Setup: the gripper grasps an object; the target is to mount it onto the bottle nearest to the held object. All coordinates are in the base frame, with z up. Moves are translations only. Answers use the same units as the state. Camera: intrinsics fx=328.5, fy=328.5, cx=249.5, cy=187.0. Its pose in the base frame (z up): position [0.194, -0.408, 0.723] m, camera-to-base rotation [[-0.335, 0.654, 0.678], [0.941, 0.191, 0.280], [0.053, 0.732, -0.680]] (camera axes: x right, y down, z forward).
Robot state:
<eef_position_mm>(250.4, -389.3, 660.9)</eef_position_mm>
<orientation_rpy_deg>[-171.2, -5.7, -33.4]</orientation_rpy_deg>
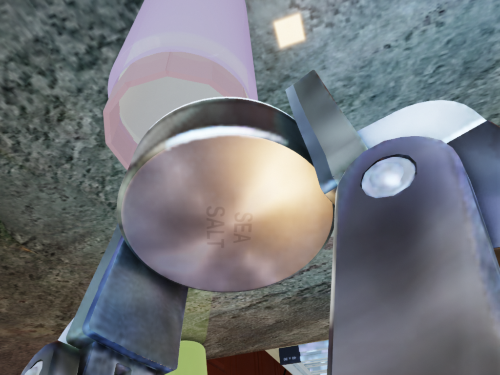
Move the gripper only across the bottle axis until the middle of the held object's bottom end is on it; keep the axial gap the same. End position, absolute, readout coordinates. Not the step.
(252.4, -401.9, 660.9)
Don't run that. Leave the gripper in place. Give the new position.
(250.4, -389.3, 660.9)
